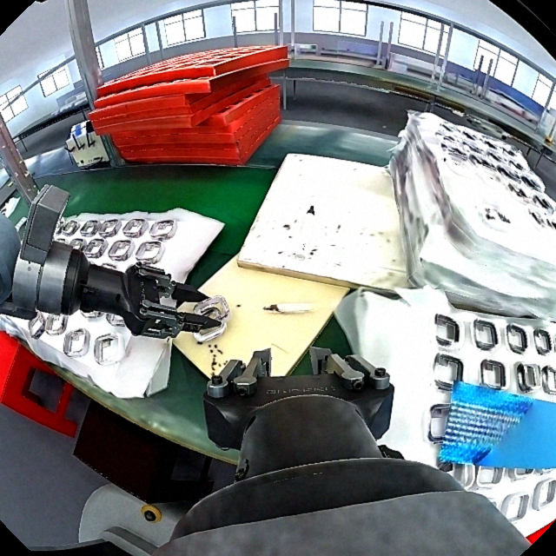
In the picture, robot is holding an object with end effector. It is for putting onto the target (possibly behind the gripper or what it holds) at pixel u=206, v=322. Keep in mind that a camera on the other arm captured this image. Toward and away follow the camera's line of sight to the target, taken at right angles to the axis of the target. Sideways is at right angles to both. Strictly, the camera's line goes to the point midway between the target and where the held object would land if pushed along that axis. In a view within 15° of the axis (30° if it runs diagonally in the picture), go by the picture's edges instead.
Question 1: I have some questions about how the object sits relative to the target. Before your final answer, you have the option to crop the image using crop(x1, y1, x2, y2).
crop(160, 260, 260, 360)
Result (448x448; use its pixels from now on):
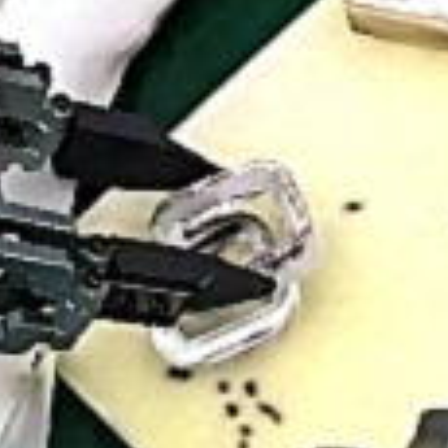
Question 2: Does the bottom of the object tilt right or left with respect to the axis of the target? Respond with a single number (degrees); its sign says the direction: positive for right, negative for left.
0
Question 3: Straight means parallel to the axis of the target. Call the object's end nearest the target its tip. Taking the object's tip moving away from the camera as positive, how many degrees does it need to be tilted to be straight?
7°
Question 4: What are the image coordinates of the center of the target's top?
(210, 279)
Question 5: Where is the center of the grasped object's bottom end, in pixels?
(238, 245)
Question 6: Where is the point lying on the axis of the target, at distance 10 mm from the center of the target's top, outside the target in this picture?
(201, 265)
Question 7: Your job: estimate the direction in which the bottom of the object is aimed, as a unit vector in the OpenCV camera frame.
[0.09, 0.66, 0.75]
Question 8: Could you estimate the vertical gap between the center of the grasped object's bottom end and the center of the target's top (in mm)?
10
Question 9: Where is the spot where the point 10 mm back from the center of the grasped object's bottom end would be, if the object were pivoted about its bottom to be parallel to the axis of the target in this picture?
(230, 230)
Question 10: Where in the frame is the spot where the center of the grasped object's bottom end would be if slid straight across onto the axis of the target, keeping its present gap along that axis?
(201, 265)
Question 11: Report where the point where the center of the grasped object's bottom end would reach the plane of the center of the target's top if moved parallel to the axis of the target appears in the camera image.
(245, 260)
